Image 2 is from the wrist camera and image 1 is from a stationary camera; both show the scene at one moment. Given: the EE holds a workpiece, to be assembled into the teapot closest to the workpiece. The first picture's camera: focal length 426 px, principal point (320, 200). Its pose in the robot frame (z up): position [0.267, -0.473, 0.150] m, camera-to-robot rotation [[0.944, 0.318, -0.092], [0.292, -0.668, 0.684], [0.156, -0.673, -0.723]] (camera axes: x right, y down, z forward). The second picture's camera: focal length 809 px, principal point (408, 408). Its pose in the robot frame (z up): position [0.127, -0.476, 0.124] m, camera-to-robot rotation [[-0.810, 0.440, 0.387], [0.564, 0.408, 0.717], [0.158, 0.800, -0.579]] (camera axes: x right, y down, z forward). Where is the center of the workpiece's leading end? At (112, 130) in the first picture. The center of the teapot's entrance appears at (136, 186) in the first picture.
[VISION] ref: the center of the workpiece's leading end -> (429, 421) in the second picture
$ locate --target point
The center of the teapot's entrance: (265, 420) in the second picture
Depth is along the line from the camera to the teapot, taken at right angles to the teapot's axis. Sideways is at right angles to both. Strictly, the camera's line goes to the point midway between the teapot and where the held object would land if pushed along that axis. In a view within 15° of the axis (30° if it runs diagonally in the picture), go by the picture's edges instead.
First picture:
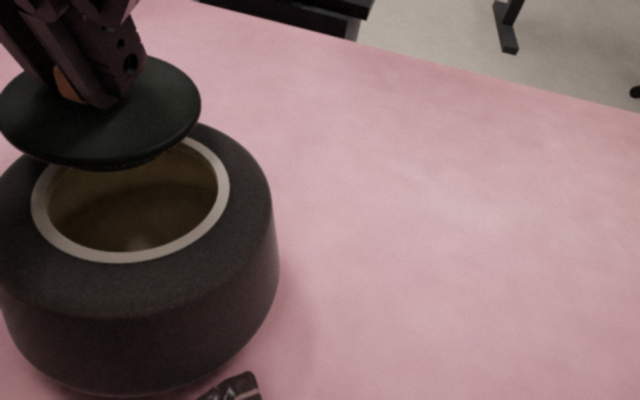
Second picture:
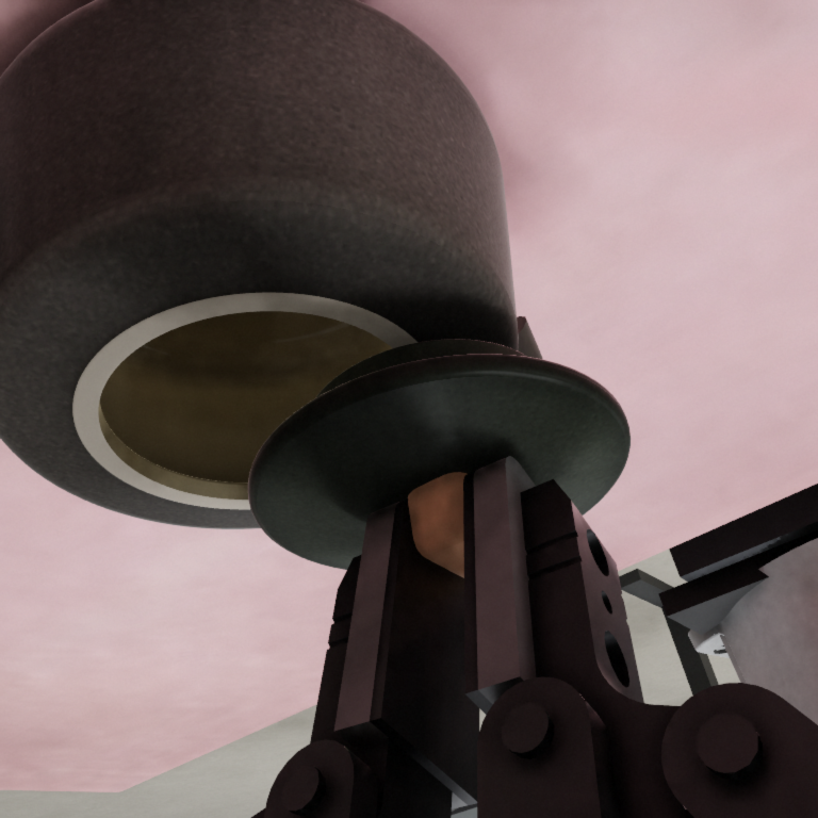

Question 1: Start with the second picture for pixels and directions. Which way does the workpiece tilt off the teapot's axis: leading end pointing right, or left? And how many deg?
Right, 0.8 deg

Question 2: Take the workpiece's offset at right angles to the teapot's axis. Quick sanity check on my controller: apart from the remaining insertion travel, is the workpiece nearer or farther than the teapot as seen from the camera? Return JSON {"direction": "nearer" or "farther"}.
{"direction": "farther"}

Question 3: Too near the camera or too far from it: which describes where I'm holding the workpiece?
Too far from it.

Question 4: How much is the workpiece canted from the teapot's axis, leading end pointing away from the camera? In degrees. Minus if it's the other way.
0.0
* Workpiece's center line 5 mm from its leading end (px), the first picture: (109, 118)
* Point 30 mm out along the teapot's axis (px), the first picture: (118, 108)
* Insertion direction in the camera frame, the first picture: [-0.16, 0.67, 0.72]
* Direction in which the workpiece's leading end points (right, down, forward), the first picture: [-0.17, 0.66, 0.73]
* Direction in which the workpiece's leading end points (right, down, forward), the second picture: [-0.14, -0.80, 0.58]
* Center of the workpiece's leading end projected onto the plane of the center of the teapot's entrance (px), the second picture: (427, 410)
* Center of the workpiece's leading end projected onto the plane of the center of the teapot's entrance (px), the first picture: (113, 135)
